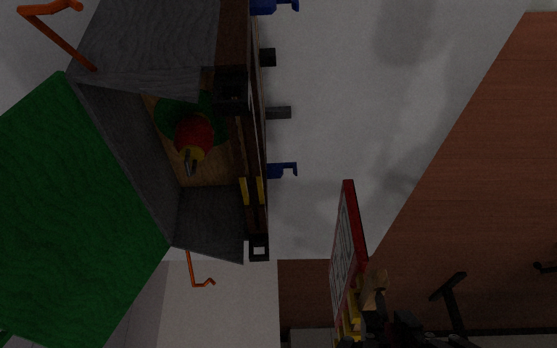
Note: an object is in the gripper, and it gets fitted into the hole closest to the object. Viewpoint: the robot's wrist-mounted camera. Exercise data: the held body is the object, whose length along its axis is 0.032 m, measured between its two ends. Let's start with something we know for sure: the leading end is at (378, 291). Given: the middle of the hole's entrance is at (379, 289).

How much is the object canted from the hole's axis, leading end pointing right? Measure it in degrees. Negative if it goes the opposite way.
+0.6
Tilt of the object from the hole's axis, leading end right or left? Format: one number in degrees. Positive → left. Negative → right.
-0.6
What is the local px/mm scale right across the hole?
1.9
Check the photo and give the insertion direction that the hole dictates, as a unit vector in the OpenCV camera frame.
[-0.04, -0.80, 0.60]
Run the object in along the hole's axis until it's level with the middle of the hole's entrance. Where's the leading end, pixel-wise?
(377, 289)
